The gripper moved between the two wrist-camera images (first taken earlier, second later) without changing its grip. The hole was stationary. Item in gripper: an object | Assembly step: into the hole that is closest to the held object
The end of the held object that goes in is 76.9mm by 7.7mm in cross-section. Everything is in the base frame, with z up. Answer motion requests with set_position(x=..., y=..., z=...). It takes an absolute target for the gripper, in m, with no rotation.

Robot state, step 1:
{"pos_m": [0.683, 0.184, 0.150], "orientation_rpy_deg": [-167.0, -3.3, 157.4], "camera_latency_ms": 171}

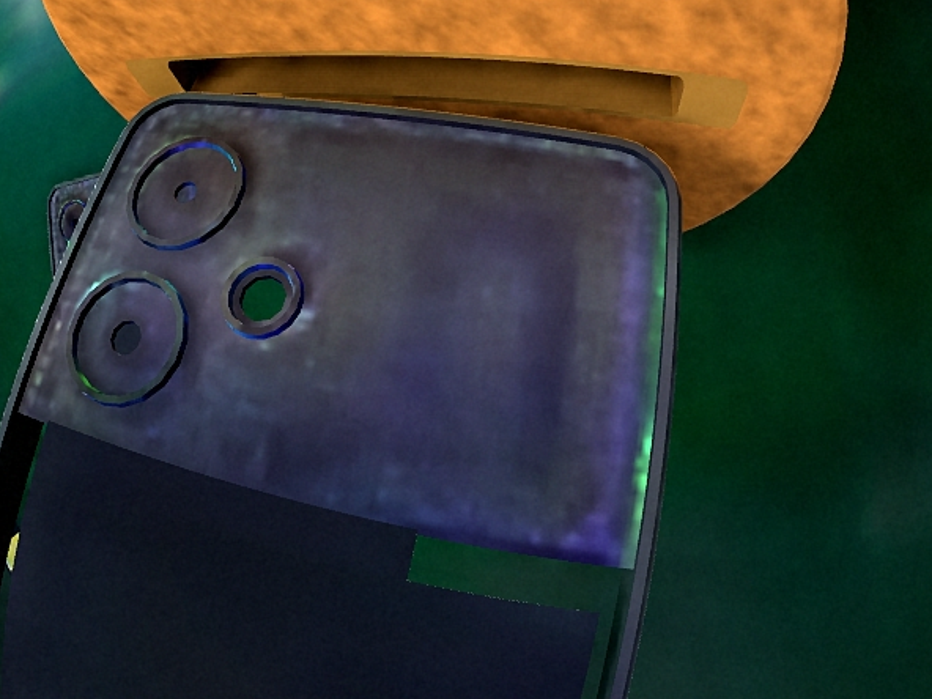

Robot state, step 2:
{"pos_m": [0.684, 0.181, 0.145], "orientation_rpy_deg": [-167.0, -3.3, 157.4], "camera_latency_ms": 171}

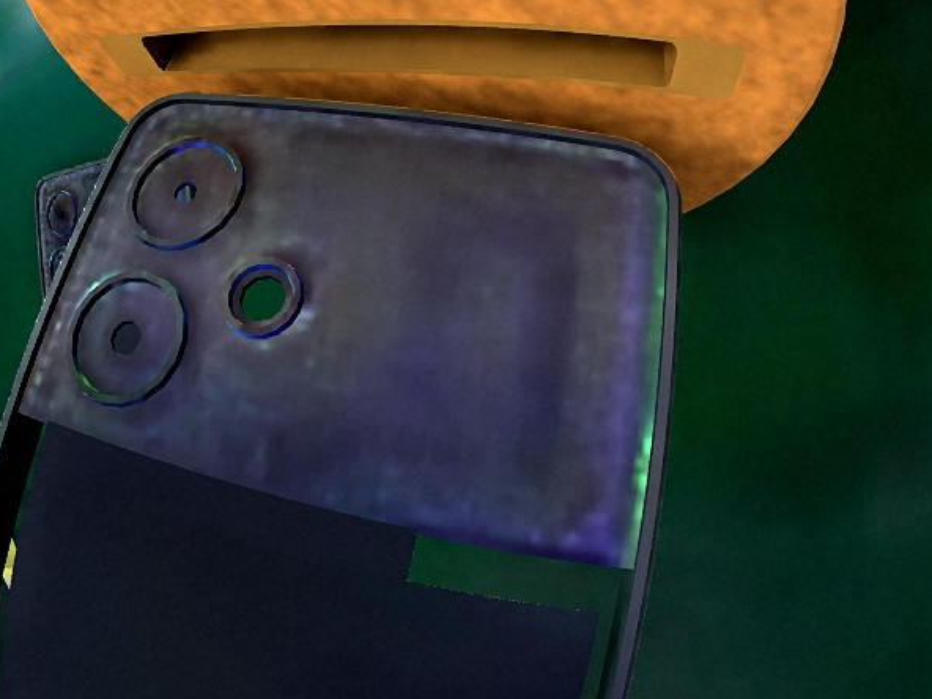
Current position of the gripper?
[0.684, 0.181, 0.145]

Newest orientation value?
[-167.0, -3.3, 157.4]
